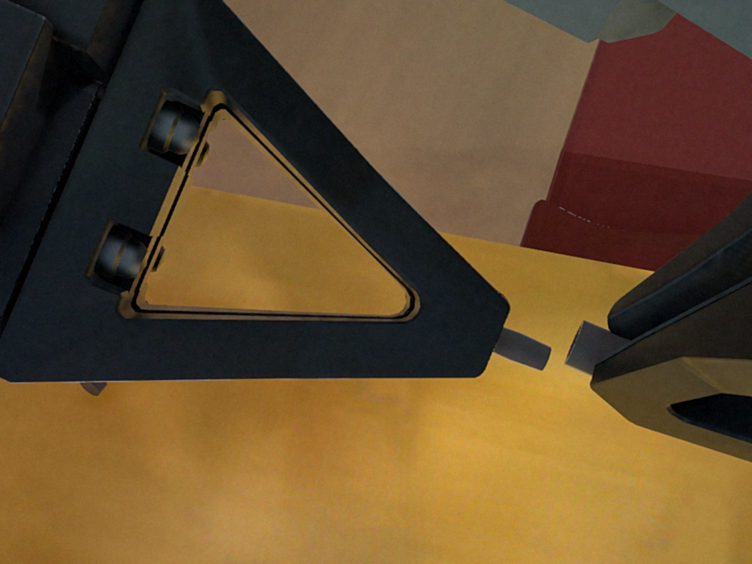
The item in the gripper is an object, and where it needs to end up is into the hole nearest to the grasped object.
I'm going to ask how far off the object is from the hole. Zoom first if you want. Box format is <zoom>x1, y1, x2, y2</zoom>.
<zoom>470, 290, 610, 430</zoom>
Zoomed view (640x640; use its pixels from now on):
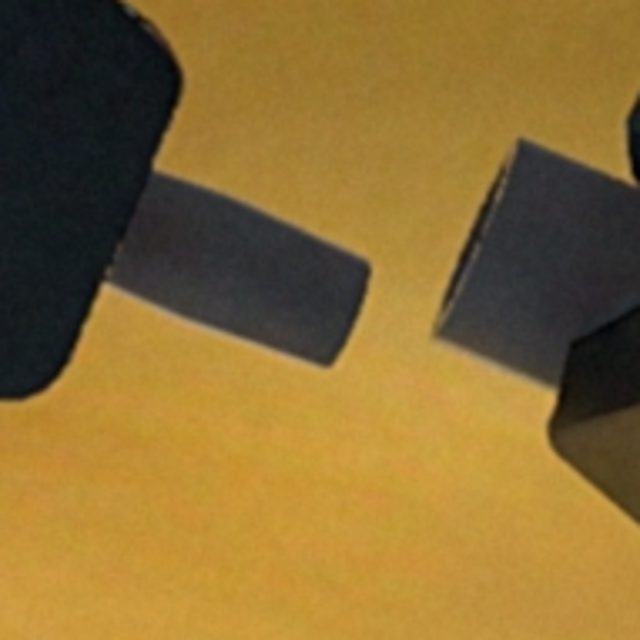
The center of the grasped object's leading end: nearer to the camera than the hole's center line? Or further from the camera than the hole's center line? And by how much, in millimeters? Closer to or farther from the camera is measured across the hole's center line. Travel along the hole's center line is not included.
Unclear from this view: somewhere between 7.0 mm nearer and 5.0 mm further. I'd look again from closer, or from another side.
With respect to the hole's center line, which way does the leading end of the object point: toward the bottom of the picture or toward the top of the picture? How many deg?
2° up
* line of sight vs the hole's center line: 87°
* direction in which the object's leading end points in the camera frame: [0.93, 0.37, 0.04]
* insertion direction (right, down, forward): [0.91, 0.40, -0.12]
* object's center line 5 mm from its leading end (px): [227, 266]
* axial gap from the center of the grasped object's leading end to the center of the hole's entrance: 3.3 mm
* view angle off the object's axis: 79°
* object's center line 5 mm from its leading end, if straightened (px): [227, 262]
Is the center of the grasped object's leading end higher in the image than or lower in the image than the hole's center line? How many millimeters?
4.6 mm lower
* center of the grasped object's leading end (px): [347, 314]
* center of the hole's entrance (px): [475, 240]
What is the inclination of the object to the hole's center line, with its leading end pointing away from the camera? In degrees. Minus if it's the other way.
+9
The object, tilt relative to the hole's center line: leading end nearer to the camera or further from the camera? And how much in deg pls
9° further
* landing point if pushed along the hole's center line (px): [426, 349]
